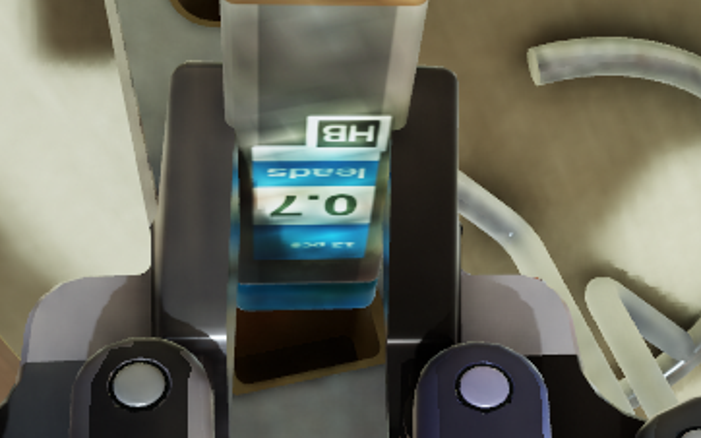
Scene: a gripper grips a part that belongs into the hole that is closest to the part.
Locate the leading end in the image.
[303, 276]
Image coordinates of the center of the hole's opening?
[301, 328]
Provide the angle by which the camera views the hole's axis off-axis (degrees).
24 degrees
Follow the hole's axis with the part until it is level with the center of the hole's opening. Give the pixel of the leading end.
[298, 338]
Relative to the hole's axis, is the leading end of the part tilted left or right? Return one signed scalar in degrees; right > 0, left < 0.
0
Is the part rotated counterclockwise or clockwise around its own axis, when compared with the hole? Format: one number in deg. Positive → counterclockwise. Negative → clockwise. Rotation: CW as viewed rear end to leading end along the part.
-11
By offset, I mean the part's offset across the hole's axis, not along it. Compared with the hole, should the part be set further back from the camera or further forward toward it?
Further back
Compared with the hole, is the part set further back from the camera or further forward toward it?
Further forward
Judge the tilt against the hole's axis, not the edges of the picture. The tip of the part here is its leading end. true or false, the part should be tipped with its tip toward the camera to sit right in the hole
true
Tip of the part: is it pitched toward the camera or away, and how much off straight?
Away, 2°
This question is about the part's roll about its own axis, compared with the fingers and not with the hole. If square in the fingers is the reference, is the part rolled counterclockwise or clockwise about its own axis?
counterclockwise
